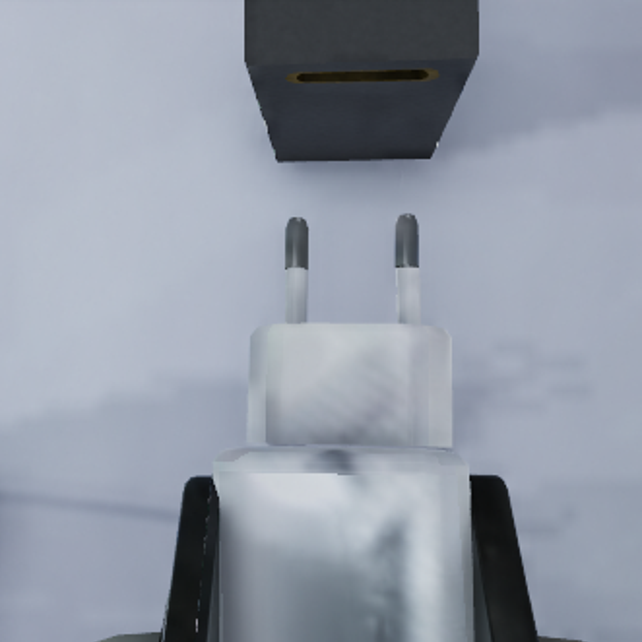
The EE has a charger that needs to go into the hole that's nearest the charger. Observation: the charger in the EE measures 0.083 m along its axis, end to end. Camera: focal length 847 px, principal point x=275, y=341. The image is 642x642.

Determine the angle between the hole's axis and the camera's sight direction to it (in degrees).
72
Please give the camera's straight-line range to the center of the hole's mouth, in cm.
16.0 cm
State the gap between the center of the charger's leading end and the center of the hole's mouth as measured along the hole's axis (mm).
26.7
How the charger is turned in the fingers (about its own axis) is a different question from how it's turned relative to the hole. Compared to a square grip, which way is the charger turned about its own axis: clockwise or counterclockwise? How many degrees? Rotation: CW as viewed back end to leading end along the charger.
8° counterclockwise
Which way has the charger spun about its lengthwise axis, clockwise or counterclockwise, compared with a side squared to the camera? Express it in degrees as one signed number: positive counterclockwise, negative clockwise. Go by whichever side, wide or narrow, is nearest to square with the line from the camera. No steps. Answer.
5
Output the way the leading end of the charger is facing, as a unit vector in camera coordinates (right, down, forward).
[0.01, -0.99, 0.11]
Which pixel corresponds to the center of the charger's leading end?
x=351, y=215
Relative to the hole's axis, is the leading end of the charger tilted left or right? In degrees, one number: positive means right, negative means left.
1
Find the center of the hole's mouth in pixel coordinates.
x=362, y=76
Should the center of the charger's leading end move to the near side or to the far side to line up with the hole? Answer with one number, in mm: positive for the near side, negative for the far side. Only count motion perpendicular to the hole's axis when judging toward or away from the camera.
-10.0
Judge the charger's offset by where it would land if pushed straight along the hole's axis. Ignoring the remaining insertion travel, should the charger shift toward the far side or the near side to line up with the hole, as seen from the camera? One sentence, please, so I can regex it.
It should shift toward the far side.
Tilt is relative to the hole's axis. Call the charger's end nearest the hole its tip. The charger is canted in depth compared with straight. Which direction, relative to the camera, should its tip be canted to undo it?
Toward the camera
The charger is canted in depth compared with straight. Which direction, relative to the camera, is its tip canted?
Away from the camera
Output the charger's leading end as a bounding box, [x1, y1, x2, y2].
[284, 210, 417, 220]
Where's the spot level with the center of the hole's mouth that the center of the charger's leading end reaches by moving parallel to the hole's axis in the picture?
x=350, y=57
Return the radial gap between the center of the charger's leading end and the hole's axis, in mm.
10.2
